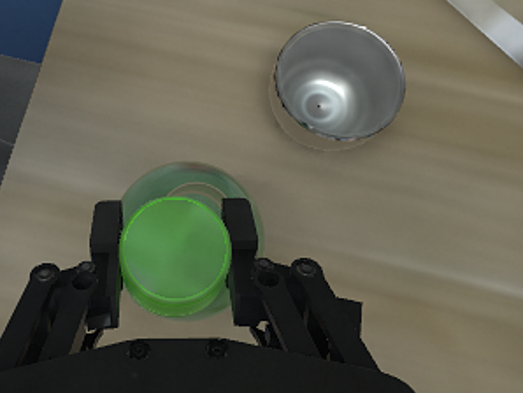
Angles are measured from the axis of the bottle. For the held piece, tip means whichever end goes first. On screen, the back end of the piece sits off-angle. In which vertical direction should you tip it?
Down
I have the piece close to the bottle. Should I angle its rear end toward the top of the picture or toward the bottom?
Bottom
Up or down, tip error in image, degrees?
Down 9°
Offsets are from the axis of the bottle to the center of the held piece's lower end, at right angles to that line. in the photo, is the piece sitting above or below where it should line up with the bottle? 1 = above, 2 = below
2
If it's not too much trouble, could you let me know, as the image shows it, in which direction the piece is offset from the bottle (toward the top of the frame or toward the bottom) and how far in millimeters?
Toward the bottom of the frame, 15.1 mm
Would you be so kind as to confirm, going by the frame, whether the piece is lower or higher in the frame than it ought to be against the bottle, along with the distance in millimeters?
Lower, 15.1 mm
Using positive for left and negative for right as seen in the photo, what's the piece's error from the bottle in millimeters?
+7.9 mm
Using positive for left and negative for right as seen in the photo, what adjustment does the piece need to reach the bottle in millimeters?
-7.9 mm
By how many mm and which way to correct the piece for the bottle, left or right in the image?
7.9 mm right
